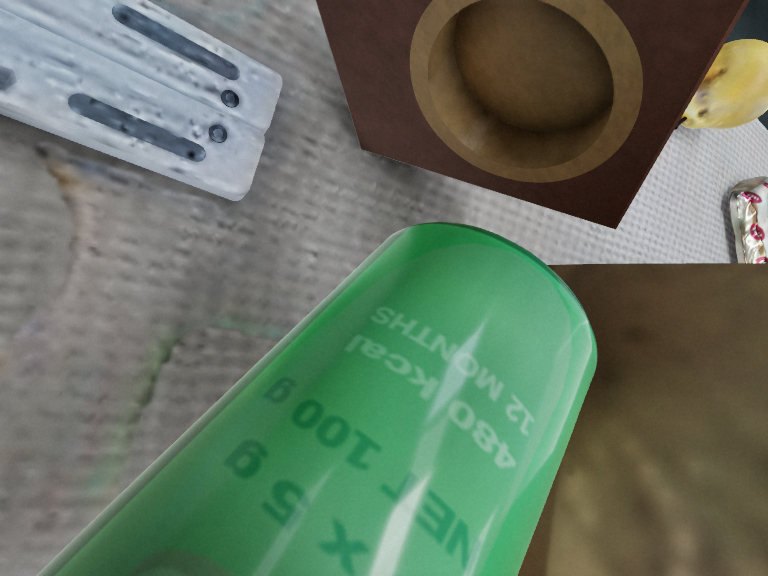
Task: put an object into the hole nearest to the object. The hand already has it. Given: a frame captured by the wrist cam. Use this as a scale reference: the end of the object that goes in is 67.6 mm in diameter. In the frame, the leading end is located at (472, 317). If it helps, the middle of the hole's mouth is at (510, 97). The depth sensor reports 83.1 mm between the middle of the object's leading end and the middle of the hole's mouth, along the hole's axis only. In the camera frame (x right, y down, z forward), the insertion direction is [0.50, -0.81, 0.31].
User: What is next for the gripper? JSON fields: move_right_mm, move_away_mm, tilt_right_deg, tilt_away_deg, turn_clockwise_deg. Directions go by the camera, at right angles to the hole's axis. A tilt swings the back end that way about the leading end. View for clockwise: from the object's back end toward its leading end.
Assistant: {"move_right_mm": -24.4, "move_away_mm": 1.9, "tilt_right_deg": 7, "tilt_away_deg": 17, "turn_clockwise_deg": 0}
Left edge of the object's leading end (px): (382, 255)
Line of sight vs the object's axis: 52.4 degrees
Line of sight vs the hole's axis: 42.3 degrees
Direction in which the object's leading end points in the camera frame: [0.57, -0.61, 0.55]
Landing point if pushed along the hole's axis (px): (574, 123)
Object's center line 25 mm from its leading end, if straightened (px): (432, 394)
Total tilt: 18.2 degrees
